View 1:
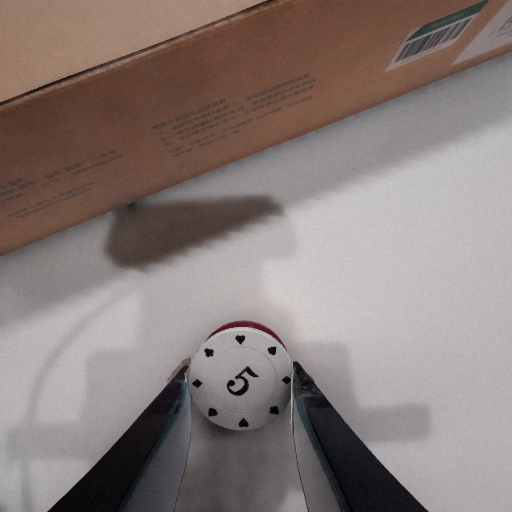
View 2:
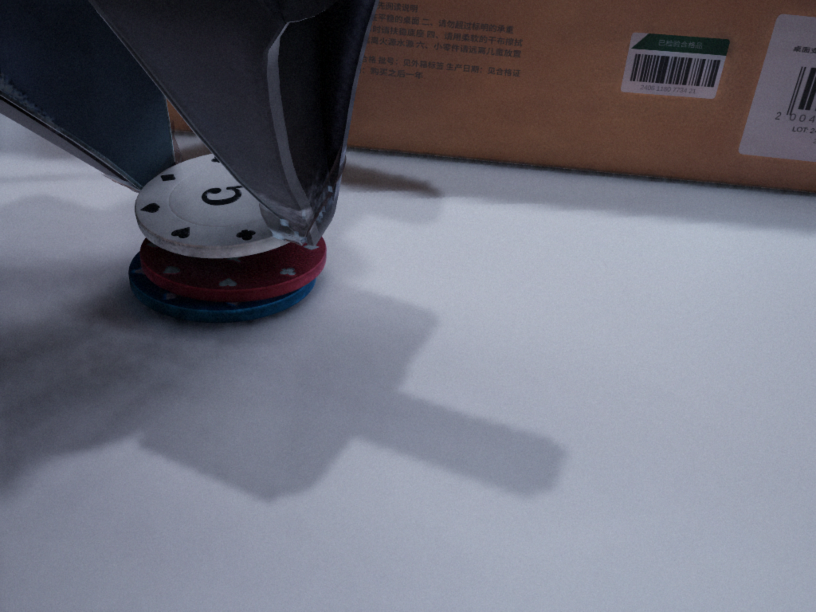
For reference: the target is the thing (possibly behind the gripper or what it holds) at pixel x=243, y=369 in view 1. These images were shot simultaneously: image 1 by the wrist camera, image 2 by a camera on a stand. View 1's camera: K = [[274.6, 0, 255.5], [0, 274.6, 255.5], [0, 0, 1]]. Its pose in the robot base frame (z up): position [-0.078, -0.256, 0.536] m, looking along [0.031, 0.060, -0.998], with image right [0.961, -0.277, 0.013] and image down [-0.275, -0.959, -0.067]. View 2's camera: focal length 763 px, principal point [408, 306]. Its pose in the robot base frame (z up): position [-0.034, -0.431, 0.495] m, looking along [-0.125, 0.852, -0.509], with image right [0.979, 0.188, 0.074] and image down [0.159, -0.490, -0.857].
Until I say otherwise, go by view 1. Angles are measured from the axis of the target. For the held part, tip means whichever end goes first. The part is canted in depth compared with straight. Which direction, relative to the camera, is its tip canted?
Toward the camera
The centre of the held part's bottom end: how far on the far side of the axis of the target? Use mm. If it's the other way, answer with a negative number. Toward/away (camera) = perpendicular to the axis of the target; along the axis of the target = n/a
-0.4
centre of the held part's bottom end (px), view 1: [242, 376]
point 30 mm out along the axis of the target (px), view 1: [239, 404]
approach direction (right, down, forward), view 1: [-0.01, 0.07, 1.00]
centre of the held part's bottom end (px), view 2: [234, 205]
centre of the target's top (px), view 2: [235, 244]
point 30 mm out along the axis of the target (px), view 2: [228, 106]
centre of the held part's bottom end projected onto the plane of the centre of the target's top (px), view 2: [235, 244]
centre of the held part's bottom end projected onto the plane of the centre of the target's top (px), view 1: [242, 368]
